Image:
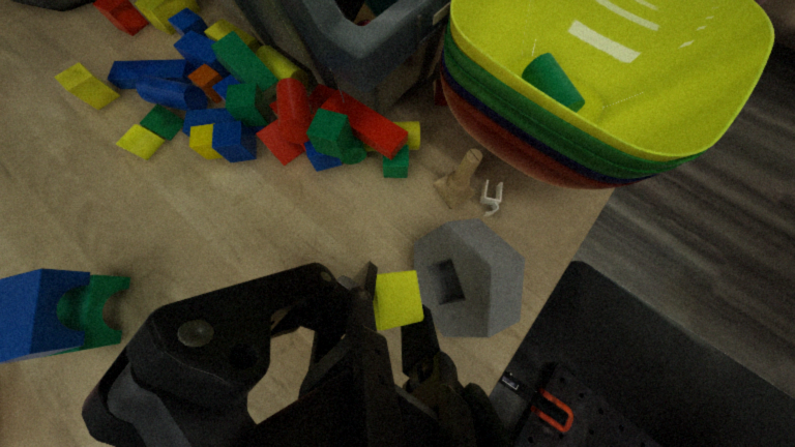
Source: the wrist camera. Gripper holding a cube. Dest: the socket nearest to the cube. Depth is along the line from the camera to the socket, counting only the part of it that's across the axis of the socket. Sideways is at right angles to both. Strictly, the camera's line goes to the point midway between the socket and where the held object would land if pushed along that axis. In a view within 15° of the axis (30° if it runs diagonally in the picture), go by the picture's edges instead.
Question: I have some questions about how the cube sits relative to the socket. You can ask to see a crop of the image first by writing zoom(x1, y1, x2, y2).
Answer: zoom(360, 220, 500, 360)
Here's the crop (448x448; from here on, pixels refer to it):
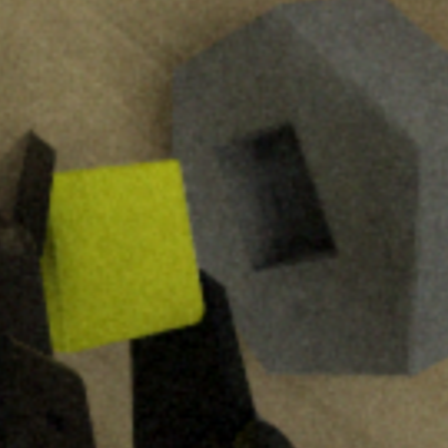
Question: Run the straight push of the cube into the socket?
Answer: No. Swing the cube's rear end 6° down in the image, pivoting on its leading end. Twist it 4° counterclockwise, as seen from its rear end. Move the cube 2.0 mm up in the image. Then push it straight in.
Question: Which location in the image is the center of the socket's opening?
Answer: (270, 197)
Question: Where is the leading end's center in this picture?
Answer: (154, 242)
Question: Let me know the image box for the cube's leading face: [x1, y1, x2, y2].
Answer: [111, 158, 207, 321]
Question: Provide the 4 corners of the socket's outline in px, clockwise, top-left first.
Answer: (213, 148), (289, 116), (339, 257), (252, 272)
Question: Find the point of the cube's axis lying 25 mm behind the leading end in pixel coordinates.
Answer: (43, 261)
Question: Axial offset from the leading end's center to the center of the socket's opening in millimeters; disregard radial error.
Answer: 33.2 mm
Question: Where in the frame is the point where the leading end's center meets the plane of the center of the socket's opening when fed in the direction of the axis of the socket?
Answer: (273, 206)
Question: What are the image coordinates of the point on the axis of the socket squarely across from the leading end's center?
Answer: (152, 232)
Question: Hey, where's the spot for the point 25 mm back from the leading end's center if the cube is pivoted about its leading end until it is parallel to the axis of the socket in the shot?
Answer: (46, 275)
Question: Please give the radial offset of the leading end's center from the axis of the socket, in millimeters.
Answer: 2.0 mm
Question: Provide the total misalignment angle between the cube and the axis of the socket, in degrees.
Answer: 6°
